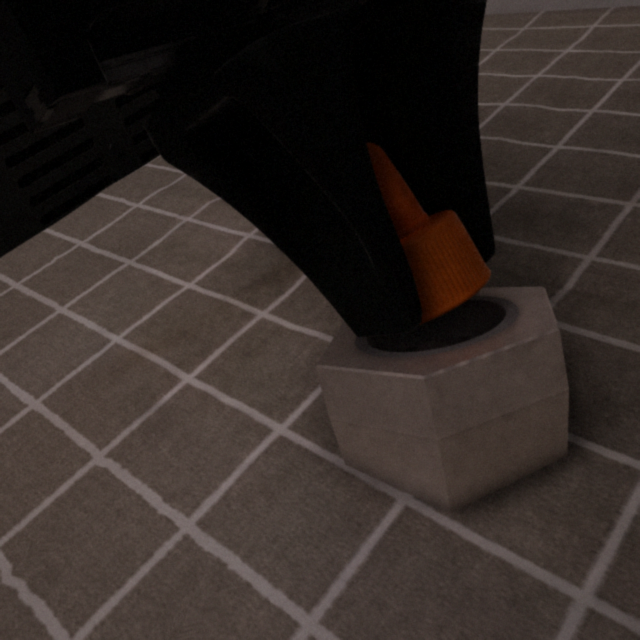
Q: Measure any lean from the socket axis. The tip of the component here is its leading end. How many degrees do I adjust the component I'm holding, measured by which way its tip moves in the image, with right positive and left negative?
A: -15.4°

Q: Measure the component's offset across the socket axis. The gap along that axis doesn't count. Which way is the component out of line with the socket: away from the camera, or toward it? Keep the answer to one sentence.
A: It is out of line away from the camera.

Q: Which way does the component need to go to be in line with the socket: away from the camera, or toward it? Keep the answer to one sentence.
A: It needs to go toward the camera.

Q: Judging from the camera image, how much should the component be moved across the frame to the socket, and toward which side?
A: 2.1 mm toward the left

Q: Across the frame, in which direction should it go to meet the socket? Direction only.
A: left
